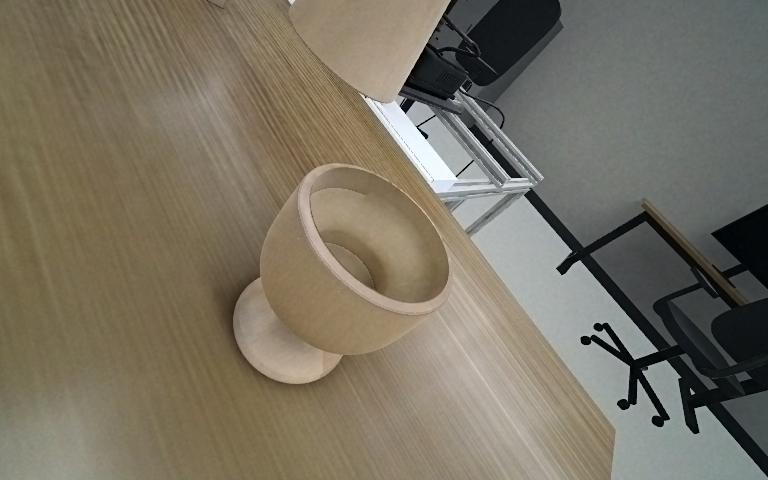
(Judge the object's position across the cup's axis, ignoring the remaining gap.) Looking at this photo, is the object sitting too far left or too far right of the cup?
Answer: It's sitting too far left.

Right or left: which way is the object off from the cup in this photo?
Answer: It's off to the left.

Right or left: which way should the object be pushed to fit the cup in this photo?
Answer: It should be pushed to the right.

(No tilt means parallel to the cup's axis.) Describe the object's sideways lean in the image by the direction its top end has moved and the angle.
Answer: Right, 4°

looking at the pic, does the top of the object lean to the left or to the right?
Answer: right

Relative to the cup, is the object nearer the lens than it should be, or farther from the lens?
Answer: Farther

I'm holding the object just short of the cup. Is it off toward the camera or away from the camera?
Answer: It's off away from the camera.

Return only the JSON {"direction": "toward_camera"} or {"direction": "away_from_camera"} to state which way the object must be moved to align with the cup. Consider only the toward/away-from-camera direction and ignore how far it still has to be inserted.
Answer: {"direction": "toward_camera"}
